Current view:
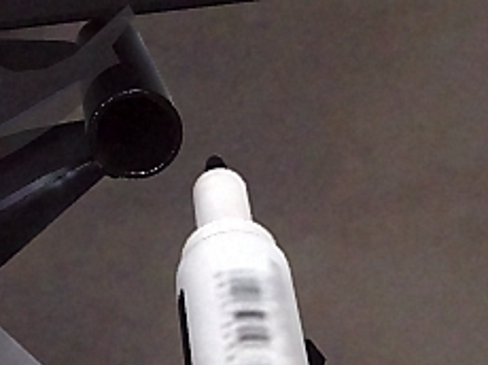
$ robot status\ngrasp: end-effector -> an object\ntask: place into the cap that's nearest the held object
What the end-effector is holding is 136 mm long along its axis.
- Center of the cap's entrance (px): [135, 135]
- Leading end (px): [214, 158]
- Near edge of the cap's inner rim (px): [121, 100]
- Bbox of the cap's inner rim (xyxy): [96, 98, 174, 172]
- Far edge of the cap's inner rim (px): [149, 169]
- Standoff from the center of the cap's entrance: 1.5 cm
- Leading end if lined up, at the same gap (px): [149, 176]
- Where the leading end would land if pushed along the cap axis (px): [197, 118]
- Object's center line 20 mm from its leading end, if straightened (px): [240, 220]
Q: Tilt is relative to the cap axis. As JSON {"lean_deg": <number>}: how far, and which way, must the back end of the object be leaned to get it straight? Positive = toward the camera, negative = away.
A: {"lean_deg": 8}
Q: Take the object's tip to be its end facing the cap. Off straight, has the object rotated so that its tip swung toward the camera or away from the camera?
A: Toward the camera
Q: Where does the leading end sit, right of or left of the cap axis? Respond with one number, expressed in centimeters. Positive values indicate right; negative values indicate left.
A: 1.0
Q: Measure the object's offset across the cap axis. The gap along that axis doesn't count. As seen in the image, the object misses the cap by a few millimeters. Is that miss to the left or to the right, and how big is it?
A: To the right, 10 mm
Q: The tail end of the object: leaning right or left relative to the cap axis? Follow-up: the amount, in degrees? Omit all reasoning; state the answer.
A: 8° left
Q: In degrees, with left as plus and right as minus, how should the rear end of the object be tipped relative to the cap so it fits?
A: -8°
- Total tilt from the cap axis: 11°
